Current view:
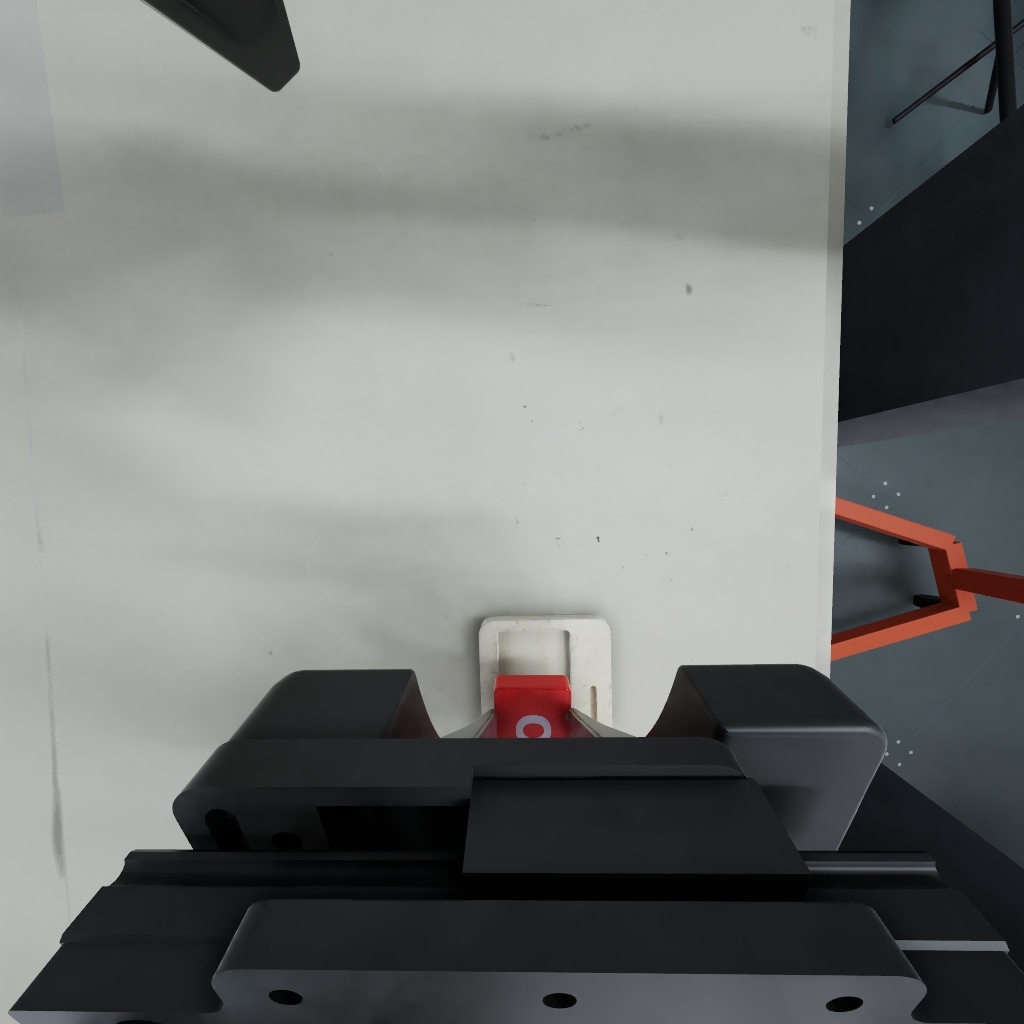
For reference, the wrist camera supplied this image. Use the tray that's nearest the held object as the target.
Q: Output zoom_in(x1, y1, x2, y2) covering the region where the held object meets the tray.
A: zoom_in(350, 550, 610, 810)
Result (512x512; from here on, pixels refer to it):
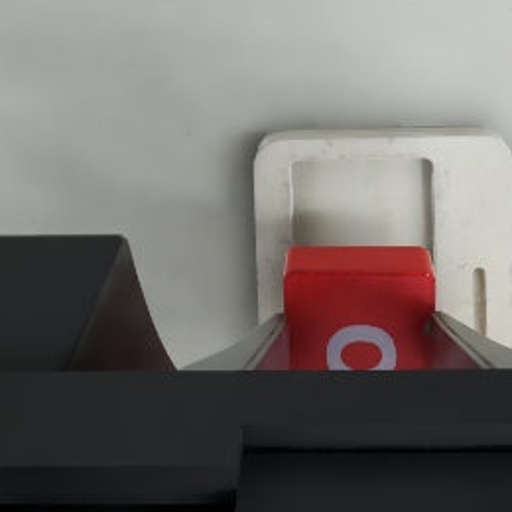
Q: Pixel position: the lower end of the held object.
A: (358, 312)
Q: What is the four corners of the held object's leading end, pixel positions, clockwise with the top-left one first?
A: (286, 245), (430, 245), (429, 379), (288, 378)
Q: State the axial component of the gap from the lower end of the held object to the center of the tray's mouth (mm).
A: 12.1 mm
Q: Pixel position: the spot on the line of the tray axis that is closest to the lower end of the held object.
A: (367, 333)
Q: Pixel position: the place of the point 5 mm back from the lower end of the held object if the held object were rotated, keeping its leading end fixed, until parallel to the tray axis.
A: (359, 327)
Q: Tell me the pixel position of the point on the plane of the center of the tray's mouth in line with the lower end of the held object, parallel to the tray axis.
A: (357, 282)
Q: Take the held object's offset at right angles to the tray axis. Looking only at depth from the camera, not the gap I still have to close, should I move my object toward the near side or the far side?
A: Toward the far side.
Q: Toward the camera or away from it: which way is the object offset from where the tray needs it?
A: Toward
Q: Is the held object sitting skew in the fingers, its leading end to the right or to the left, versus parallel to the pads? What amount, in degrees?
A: 0.0°
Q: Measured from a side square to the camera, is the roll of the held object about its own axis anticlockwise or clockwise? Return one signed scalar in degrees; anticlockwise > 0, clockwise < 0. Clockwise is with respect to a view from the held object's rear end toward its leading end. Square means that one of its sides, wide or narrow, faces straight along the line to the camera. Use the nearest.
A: -2.4
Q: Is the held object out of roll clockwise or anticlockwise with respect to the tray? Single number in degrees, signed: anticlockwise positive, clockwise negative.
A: -1.2
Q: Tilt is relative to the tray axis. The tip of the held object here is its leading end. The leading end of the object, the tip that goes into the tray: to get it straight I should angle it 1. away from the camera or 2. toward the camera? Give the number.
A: 1
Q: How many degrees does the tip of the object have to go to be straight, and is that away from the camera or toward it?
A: 4.4°, away from the camera
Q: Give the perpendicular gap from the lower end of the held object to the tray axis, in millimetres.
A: 5.1 mm
